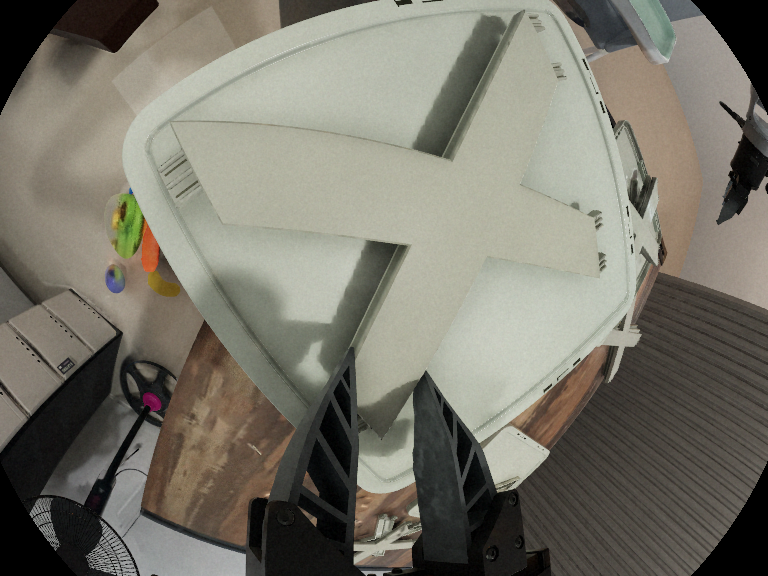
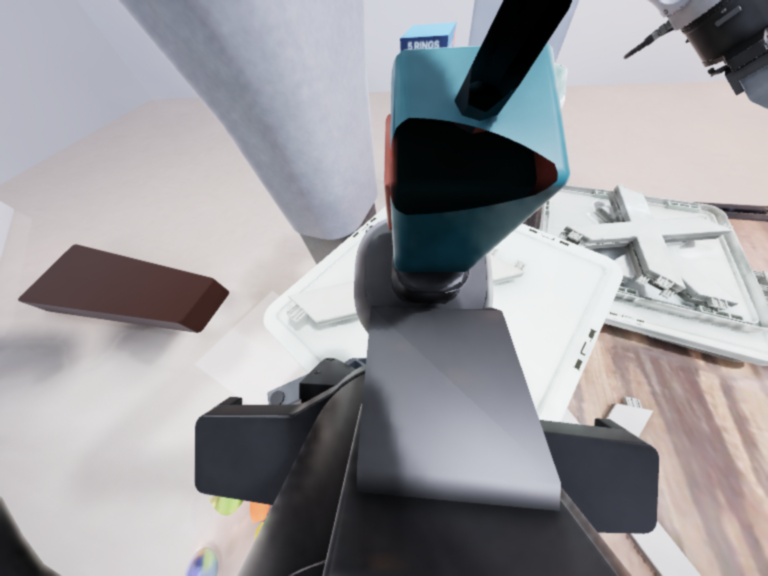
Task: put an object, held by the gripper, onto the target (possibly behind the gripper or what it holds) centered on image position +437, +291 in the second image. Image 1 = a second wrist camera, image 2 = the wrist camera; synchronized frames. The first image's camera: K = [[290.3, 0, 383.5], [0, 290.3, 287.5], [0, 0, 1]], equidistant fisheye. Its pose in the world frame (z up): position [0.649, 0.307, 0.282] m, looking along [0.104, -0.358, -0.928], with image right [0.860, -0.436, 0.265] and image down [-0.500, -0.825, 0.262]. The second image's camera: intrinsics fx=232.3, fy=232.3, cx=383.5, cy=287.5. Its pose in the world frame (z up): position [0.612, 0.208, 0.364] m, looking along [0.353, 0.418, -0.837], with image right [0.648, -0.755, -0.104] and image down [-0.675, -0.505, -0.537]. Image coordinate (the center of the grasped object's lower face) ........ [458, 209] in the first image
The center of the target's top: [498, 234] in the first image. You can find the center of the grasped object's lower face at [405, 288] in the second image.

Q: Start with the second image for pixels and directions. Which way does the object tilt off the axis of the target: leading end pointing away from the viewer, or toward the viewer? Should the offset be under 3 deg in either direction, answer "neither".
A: neither
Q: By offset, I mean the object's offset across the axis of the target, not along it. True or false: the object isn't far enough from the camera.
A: True
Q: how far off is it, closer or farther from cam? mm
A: closer, 4.8 mm
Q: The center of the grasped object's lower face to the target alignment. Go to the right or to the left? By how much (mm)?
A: 28.7 mm right
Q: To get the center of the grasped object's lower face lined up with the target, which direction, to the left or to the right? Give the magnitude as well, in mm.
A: 28.7 mm right
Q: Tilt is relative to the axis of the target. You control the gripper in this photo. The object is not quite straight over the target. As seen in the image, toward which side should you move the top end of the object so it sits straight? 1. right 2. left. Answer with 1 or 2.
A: 2
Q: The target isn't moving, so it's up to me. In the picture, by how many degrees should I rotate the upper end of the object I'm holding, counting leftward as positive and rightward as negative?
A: 3°
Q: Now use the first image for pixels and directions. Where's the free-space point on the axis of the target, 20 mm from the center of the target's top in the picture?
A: [527, 239]
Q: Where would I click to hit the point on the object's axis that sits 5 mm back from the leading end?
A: [465, 210]
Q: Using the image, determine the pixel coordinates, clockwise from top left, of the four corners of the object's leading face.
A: [153, 144], [526, 15], [597, 266], [358, 438]
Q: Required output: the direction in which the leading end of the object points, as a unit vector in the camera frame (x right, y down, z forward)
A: [-0.30, -0.31, 0.90]
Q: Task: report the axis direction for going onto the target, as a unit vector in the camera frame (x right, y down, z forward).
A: [-0.27, -0.26, 0.93]
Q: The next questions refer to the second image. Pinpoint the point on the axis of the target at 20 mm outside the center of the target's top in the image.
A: [439, 279]
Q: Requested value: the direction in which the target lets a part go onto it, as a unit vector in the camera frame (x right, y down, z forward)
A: [0.10, 0.54, 0.84]
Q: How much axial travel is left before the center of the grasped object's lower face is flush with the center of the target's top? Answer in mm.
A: 8.9 mm
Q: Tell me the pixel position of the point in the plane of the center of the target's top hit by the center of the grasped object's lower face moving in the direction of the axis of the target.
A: [406, 293]
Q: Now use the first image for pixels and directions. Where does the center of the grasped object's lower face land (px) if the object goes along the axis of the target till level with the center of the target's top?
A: [447, 208]
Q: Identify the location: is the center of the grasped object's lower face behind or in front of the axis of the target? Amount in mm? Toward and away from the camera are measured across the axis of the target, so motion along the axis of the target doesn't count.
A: 27.8 mm in front
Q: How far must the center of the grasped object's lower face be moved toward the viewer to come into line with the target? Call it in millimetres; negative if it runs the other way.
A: -27.8
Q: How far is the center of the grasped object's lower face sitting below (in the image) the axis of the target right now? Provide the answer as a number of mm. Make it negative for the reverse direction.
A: -8.4
